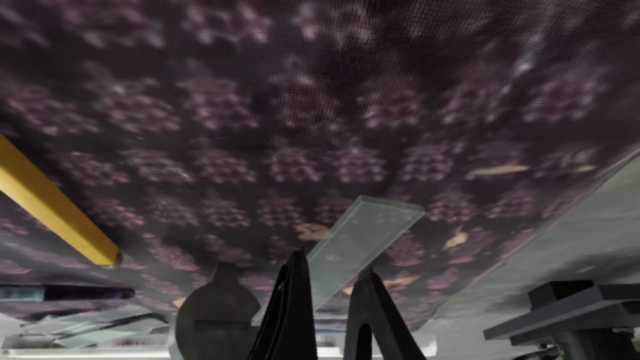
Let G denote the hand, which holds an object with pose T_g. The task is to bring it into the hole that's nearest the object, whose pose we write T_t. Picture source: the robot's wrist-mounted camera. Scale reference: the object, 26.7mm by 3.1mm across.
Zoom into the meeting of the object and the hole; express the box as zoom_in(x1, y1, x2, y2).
zoom_in(130, 90, 400, 360)
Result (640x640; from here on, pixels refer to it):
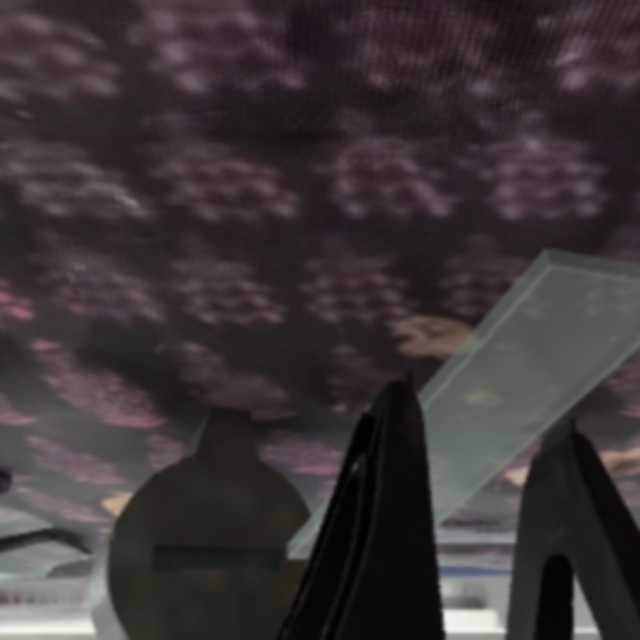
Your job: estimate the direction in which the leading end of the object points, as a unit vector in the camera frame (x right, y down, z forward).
[-0.45, 0.63, 0.63]
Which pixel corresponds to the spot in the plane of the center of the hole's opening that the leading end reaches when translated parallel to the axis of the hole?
(320, 565)
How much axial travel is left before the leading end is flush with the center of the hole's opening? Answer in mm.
Unclear when looking along the axis: roughly 1 to 23 mm. A side view would settle it.
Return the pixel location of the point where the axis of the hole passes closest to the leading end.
(238, 541)
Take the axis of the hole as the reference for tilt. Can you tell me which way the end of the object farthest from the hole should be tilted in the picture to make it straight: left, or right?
Left
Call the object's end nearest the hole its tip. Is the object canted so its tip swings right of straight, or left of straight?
Left
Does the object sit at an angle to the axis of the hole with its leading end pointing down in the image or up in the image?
down
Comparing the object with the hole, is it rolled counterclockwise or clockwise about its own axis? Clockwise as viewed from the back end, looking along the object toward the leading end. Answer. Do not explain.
counterclockwise
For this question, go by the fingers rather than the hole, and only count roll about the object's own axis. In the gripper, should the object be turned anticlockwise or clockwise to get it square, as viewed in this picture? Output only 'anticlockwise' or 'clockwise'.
clockwise
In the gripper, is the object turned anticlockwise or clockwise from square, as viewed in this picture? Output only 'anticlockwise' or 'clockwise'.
anticlockwise
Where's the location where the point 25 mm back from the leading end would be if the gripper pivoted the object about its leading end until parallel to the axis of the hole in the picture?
(389, 527)
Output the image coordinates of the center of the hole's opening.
(218, 557)
